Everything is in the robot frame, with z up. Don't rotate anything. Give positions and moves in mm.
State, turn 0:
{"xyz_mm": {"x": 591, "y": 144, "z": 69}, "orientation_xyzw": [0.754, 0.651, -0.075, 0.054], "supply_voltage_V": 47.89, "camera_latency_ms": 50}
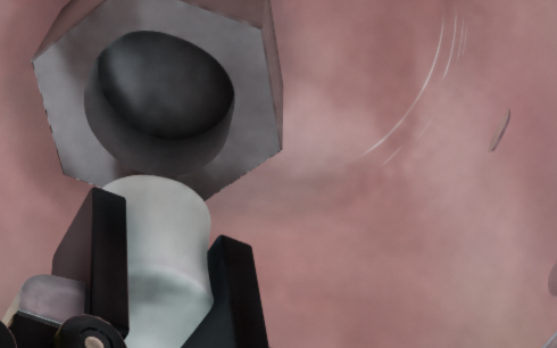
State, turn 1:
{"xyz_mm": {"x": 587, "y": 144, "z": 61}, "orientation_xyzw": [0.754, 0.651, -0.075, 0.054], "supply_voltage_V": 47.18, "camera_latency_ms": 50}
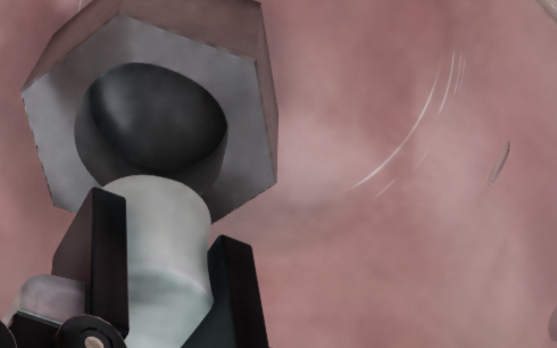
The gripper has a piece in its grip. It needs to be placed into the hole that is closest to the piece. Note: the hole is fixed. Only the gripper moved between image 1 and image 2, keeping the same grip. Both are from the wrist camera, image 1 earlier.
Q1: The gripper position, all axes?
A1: {"x": 587, "y": 144, "z": 61}

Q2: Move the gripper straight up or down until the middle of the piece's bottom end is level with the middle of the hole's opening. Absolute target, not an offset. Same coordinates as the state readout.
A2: {"x": 587, "y": 144, "z": 55}

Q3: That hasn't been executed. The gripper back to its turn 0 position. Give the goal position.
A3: {"x": 591, "y": 144, "z": 69}
